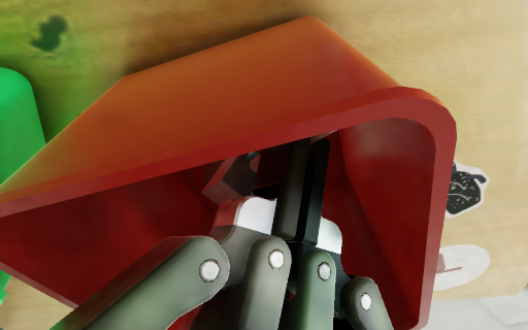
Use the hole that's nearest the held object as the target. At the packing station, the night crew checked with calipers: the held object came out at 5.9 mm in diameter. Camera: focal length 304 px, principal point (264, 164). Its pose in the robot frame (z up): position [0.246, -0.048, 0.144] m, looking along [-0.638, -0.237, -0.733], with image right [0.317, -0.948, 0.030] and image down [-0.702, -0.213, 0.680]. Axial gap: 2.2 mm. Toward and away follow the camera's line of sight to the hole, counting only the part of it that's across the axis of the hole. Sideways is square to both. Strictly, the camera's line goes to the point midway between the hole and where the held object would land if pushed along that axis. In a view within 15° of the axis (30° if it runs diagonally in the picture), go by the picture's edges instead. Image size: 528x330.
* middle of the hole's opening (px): (254, 159)
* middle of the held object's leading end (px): (254, 166)
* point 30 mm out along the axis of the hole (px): (287, 139)
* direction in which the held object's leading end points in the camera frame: [-0.55, 0.31, 0.77]
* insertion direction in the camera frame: [-0.42, 0.23, 0.88]
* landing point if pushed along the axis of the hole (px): (252, 167)
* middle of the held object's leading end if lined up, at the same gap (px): (256, 158)
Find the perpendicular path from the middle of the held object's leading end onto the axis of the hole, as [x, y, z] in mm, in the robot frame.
[1.9, -0.6, -3.4]
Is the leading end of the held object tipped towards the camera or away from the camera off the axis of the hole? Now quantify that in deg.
Unclear from this view: somewhere between 16.0° towards and 24.0° away. I'd look again from closer, or from another side.
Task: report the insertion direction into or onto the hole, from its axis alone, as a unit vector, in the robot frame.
[-0.85, 0.14, -0.50]
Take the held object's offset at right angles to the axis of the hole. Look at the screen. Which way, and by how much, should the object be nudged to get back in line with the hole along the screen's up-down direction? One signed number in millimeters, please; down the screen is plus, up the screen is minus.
-2.5 mm
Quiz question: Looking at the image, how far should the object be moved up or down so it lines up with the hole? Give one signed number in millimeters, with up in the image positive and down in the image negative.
+2.5 mm
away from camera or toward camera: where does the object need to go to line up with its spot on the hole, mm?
away from camera, 3.1 mm
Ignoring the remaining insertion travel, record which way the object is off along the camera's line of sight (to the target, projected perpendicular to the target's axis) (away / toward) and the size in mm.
Toward, 3.1 mm
